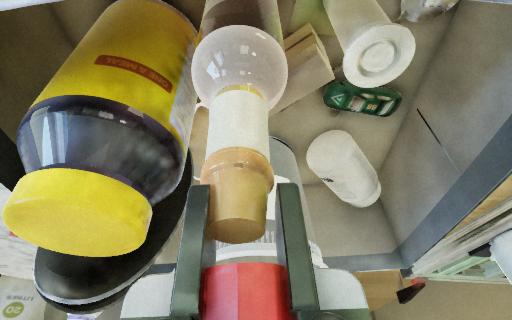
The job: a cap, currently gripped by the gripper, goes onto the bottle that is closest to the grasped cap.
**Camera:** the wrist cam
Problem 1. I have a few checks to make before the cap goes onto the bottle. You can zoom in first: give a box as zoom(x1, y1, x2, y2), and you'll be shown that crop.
zoom(160, 160, 320, 320)
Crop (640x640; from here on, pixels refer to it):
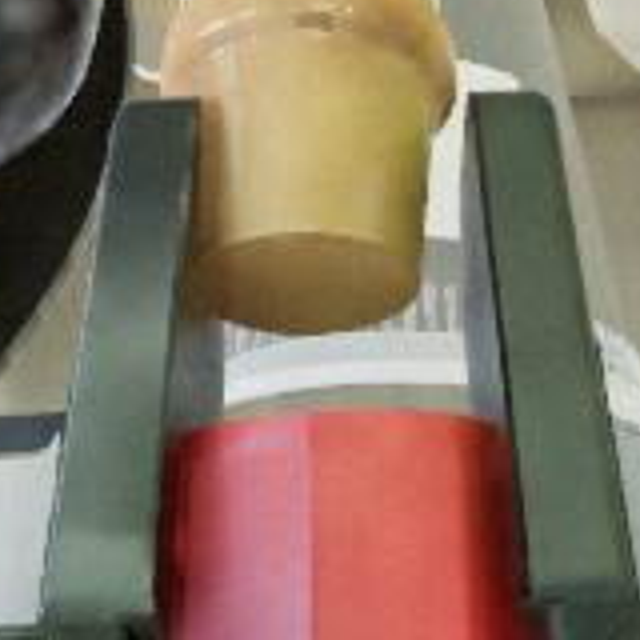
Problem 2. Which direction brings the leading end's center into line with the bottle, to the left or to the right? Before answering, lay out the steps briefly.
Leading end at [342, 440], bottle at [305, 289]
Gap along the axis ≈ 11.6 mm
Pushed straight on, it lands at [342, 290]
Its miss has a component of 37.5 px to the right
Scale that way ≈ 12.82 px/mm
Offset = 37.5 / 12.82 = 2.9 mm
Answer: Left
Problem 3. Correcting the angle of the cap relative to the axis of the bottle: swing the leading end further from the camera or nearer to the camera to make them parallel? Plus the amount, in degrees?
Further, 9°
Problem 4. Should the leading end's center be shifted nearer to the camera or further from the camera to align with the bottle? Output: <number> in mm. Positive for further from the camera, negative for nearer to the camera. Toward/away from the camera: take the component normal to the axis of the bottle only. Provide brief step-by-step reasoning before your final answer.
Leading end at [342, 440], bottle at [305, 289]
Gap along the axis ≈ 11.6 mm
Pushed straight on, it lands at [342, 290]
Its miss has a component of 1.5 px further from the camera
Scale that way ≈ 5.72 px/mm
Offset = 1.5 / 5.72 = 0.3 mm
Answer: -0.3
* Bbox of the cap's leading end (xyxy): [175, 407, 505, 467]
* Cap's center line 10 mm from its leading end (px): [344, 598]
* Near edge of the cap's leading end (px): [346, 406]
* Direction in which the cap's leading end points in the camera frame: [-0.03, -0.86, 0.51]
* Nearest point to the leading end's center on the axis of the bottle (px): [301, 439]
